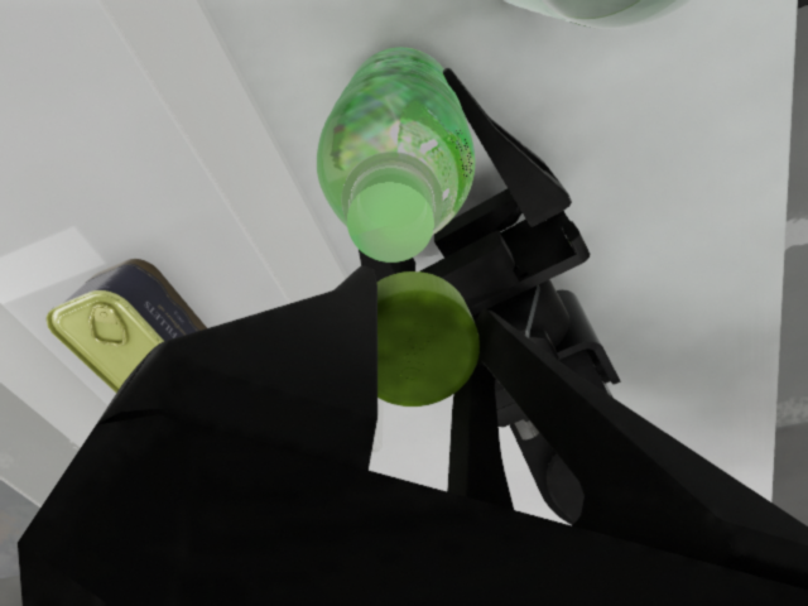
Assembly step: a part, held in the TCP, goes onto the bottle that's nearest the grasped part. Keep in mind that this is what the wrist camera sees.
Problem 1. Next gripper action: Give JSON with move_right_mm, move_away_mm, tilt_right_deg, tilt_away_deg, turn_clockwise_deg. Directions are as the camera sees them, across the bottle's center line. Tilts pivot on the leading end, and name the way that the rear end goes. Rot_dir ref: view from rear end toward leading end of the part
{"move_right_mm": -7.3, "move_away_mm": -12.6, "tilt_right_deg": -5, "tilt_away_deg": 13, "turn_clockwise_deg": 0}
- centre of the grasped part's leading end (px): (411, 328)
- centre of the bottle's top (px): (390, 224)
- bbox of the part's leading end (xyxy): [350, 271, 470, 380]
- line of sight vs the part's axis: 25.7°
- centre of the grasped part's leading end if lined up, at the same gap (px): (383, 284)
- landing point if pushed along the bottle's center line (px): (412, 263)
